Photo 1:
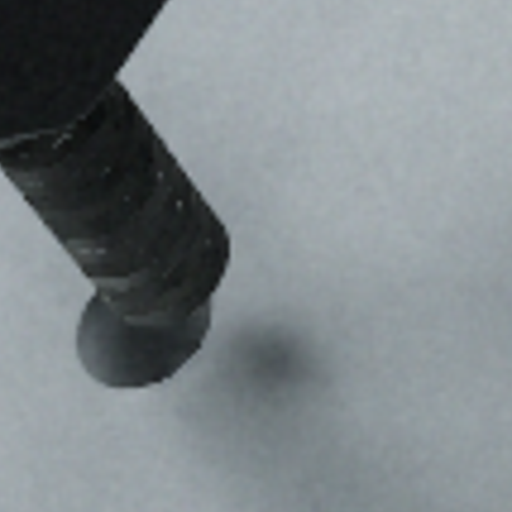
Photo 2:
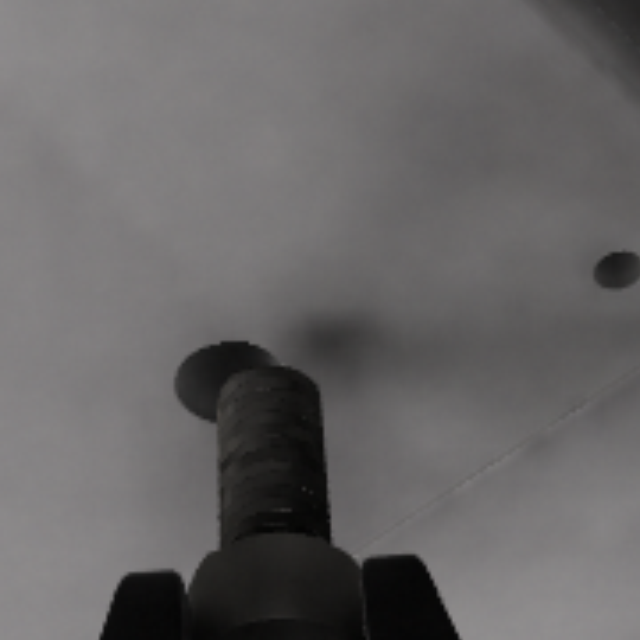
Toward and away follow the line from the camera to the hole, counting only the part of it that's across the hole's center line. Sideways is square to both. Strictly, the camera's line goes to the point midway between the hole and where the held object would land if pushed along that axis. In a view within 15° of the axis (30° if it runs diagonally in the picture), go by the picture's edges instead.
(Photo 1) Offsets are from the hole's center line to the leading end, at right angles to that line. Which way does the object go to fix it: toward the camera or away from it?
Away from the camera, 3.2 mm.
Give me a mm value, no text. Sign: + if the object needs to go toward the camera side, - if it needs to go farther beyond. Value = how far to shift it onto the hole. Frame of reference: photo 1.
-3.2
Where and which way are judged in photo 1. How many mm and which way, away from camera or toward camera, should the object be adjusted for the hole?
3.2 mm away from the camera.
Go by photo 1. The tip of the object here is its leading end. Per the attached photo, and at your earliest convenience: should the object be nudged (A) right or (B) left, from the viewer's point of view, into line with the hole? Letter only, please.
B
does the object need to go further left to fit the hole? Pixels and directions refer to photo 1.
yes
